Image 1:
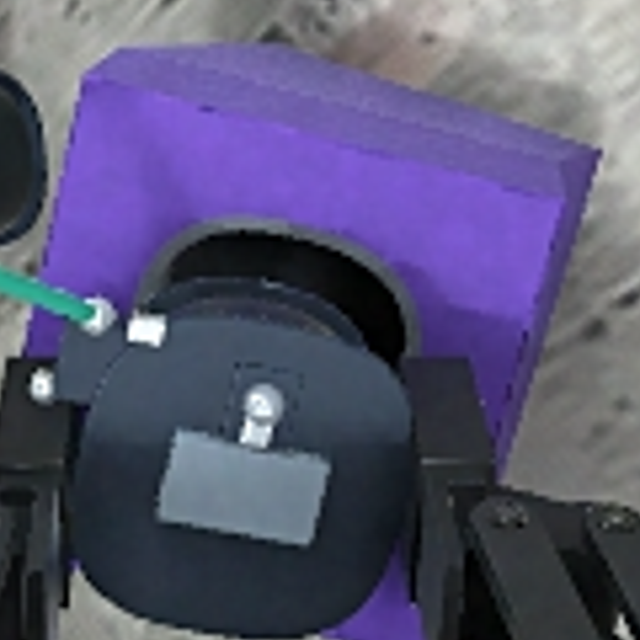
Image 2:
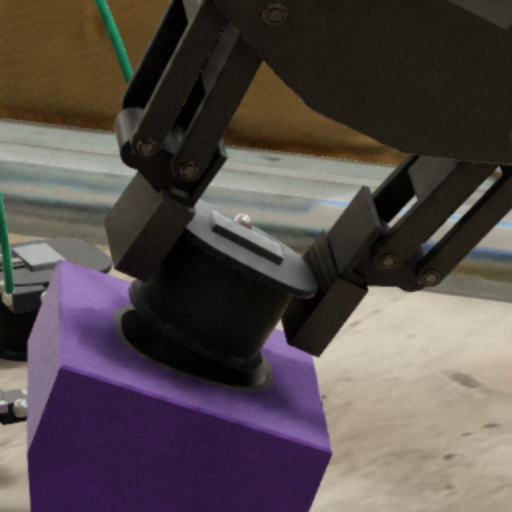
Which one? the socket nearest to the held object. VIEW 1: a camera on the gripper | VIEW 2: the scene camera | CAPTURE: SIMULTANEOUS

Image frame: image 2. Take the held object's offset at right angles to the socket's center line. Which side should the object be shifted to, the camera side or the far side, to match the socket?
The far side, 4.4 mm.
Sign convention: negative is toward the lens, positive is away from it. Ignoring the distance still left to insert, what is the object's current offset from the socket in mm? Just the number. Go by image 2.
-4.4
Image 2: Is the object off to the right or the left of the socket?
It's off to the left.
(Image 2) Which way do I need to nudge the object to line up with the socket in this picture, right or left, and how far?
Right, 1.4 mm
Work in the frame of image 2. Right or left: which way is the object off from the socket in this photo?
It's off to the left.
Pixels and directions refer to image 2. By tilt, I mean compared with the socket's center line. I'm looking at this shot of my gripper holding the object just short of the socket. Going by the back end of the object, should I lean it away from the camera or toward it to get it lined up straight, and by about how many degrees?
Toward the camera, 4°
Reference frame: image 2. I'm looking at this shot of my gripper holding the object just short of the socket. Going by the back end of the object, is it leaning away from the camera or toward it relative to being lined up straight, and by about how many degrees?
Away from the camera, 4°
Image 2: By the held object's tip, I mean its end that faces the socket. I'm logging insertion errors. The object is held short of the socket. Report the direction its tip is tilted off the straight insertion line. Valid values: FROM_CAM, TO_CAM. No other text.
TO_CAM
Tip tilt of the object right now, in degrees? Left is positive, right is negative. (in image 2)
+9°
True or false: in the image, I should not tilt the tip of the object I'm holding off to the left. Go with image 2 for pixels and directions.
True
